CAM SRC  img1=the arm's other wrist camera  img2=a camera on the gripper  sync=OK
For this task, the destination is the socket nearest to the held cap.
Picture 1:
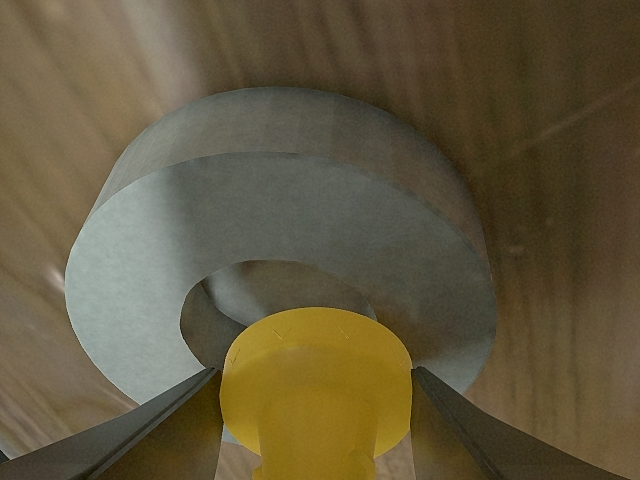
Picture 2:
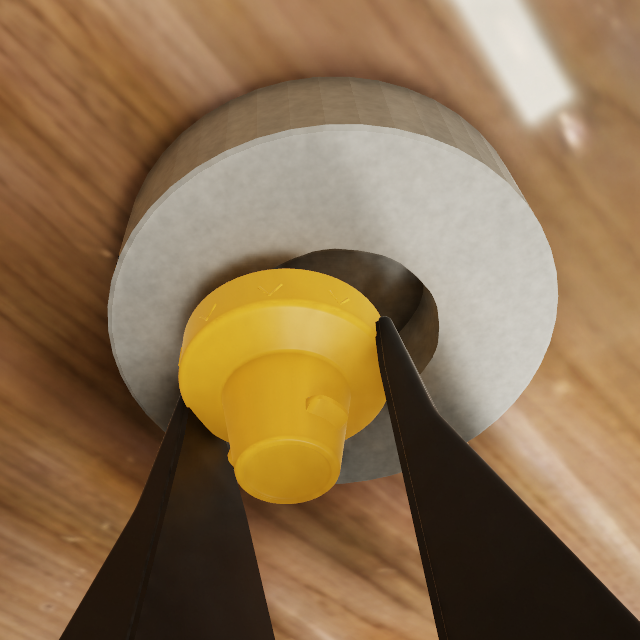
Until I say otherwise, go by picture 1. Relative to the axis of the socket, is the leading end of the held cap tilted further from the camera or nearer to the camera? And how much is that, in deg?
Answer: Further, 3°

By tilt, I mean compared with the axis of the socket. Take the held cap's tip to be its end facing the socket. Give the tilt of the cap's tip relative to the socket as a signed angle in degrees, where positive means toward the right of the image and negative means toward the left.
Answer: -2°

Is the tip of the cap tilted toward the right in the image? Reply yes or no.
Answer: no

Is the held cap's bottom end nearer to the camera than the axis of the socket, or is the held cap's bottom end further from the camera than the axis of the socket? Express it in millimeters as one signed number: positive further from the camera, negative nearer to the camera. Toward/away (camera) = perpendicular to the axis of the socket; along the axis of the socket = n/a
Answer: 5

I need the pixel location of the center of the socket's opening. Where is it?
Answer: (279, 333)

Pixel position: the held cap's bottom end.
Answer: (318, 374)

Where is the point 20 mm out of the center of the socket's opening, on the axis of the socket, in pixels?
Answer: (269, 411)

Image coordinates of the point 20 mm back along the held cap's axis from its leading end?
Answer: (316, 455)

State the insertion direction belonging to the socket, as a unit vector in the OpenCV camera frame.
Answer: [0.06, -0.65, 0.76]

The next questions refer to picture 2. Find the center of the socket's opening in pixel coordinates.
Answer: (335, 338)

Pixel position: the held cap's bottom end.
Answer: (285, 350)

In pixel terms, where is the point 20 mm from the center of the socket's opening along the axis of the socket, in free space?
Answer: (344, 405)

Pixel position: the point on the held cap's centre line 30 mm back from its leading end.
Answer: (287, 470)

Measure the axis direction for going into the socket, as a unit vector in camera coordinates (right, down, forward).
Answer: [-0.06, -0.60, 0.80]

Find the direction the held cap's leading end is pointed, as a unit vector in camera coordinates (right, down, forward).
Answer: [-0.05, -0.64, 0.76]

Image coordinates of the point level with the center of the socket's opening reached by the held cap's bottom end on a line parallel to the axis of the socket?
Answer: (285, 332)

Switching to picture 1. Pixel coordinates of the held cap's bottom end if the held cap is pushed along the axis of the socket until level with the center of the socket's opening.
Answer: (319, 353)

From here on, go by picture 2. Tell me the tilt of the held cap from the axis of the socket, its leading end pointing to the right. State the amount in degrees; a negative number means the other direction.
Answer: 1

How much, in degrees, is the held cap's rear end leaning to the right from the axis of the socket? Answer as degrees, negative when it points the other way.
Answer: -1
